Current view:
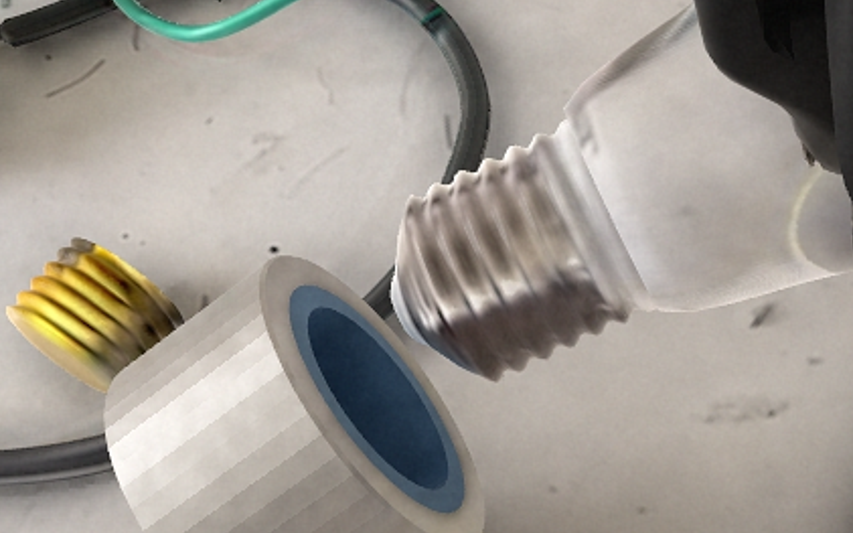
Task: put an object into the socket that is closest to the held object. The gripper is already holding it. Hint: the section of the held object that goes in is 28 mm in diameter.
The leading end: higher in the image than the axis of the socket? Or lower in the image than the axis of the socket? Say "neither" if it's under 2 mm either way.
higher

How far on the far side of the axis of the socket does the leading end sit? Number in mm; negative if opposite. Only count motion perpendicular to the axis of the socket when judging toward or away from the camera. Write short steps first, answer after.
Leading end at (401, 315), socket at (380, 397)
Gap along the axis ≈ 9.7 mm
Pushed straight in, it lands at (346, 355)
Its miss has a component of 3.0 px to the near side
Scale that way ≈ 2.4 px/mm
Offset = 3.0 / 2.4 = 1.2 mm
Answer: -1.2

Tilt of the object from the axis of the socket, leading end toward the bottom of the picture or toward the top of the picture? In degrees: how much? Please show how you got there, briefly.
Leading end at (401, 315)
50 mm back along its center line: (741, 153)
If it were straight, that would be at (706, 94)
The difference has a component of 68.1 px toward the bottom of the picture
At about 7.74 px/mm, that's 68.1 / 7.74 = 8.8 mm
Its tail end leans asin(8.8 / 50) = 10° that way, so its leading end points toward the top of the picture
Answer: 10 degrees up

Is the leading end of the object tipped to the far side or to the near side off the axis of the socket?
near side
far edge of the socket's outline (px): (406, 376)
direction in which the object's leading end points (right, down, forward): [-0.90, 0.42, 0.11]
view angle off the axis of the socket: 71 degrees
